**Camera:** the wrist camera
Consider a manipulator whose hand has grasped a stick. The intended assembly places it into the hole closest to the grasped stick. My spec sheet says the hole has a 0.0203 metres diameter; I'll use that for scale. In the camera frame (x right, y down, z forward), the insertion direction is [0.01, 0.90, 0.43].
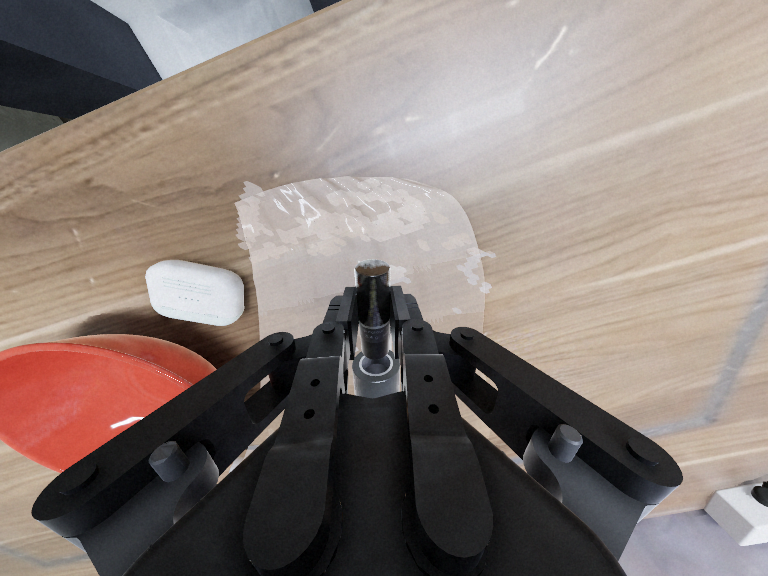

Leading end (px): [375, 349]
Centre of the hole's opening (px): [376, 362]
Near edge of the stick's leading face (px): [375, 360]
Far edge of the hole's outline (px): [375, 352]
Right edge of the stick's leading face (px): [389, 348]
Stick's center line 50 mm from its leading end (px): [373, 286]
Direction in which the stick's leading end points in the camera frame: [0.00, 0.82, 0.57]
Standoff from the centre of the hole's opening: 16 mm
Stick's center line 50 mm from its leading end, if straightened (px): [372, 279]
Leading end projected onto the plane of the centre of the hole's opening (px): [376, 367]
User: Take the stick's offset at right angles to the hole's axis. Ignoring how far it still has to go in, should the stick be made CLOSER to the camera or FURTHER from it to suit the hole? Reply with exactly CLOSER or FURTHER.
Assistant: FURTHER
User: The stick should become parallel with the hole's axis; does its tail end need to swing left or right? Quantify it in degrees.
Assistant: 0°
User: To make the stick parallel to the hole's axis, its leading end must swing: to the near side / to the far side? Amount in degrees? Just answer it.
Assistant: Near side, 9°
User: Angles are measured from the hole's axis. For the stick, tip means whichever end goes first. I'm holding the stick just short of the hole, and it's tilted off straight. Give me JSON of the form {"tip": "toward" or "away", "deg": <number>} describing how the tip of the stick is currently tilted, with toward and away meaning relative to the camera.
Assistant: {"tip": "away", "deg": 9}
